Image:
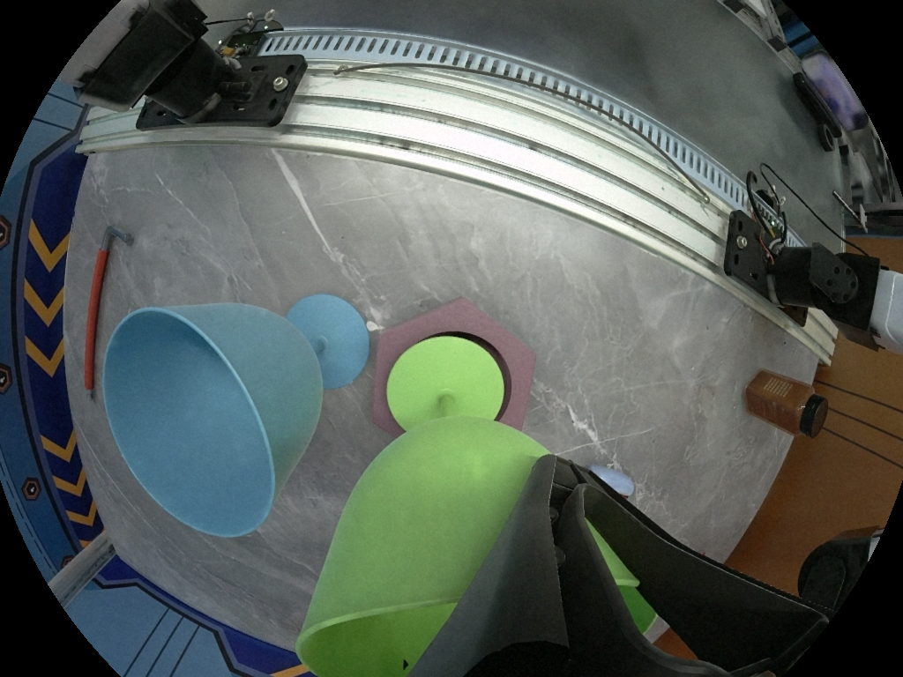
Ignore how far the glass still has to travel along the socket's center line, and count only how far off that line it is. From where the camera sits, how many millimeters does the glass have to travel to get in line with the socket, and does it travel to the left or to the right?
4.9 mm, to the right
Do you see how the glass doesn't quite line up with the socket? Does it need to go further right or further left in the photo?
It needs to go further right.
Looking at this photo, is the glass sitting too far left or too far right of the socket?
It's sitting too far left.
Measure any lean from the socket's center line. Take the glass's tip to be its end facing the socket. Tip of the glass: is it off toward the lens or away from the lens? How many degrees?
Toward the lens, 4°
